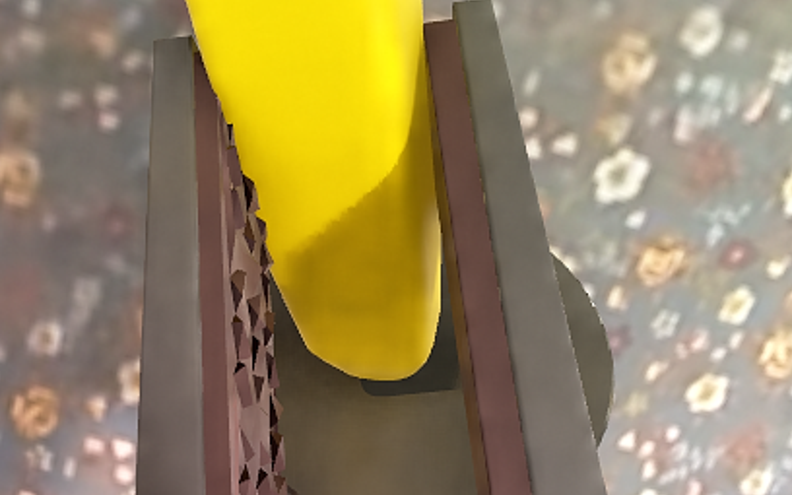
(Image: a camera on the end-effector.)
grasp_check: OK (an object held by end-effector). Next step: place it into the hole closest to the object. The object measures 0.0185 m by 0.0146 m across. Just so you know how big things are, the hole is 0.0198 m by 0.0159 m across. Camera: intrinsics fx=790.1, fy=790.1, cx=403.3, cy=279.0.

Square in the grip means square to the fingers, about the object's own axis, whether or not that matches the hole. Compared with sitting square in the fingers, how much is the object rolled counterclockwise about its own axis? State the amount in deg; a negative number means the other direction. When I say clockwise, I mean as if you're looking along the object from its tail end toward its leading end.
-16

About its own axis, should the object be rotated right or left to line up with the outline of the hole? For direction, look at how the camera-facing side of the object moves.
right

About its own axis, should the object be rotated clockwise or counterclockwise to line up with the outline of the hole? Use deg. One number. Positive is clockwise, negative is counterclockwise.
-19

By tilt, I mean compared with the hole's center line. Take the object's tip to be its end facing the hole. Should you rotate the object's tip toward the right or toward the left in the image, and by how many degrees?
Toward the left, 9°

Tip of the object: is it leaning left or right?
Right.

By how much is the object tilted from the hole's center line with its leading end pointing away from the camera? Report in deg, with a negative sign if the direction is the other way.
-2

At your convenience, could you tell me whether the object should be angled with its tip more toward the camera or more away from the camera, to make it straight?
Away

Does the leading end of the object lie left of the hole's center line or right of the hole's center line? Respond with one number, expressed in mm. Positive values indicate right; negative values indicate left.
-5.9

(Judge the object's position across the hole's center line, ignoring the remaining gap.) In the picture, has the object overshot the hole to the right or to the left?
It has overshot to the left.

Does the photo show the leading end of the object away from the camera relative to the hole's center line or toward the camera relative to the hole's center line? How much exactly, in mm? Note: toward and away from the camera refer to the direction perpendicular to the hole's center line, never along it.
toward, 5.7 mm

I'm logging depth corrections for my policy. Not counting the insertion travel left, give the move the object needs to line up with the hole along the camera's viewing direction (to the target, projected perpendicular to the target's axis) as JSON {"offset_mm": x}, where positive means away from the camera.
{"offset_mm": 5.7}
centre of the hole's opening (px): [421, 345]
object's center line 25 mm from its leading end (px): [355, 227]
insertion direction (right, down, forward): [-0.07, 0.58, 0.81]
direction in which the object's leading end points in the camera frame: [0.09, 0.63, 0.77]
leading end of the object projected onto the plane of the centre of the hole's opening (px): [377, 373]
